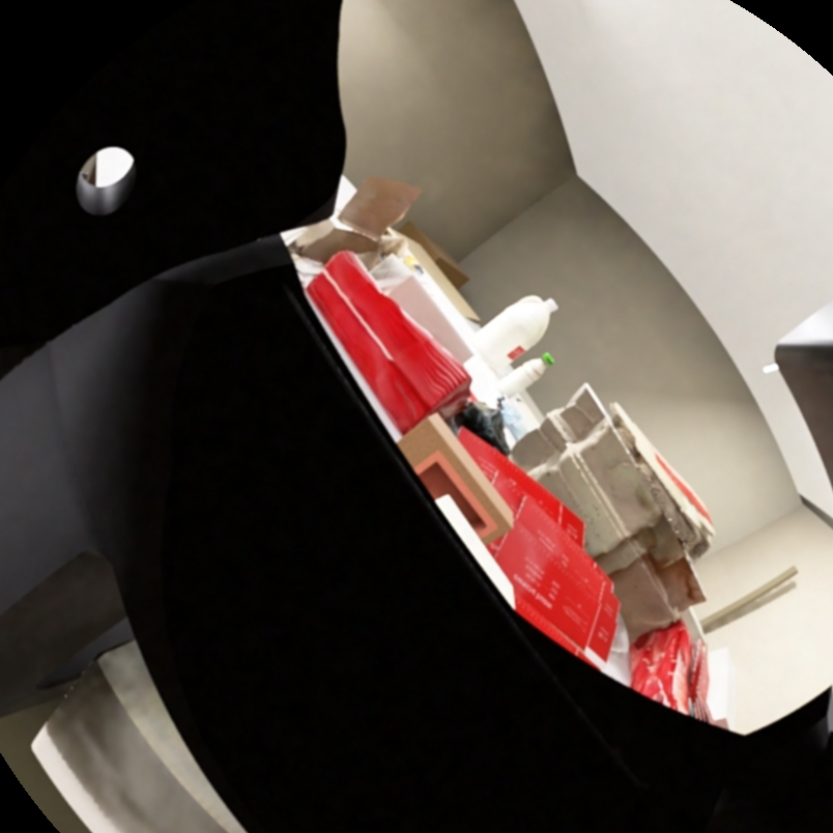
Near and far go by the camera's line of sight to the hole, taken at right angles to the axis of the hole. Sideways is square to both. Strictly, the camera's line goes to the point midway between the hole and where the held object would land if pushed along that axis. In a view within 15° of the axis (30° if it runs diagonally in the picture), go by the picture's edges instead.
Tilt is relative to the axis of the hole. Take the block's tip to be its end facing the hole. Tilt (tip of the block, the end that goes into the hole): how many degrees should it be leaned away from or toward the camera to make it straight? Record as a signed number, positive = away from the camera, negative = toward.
-13°
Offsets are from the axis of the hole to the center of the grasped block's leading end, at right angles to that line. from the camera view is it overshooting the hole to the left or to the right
to the right
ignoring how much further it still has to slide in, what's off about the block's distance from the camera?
it's too close
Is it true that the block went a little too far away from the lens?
No
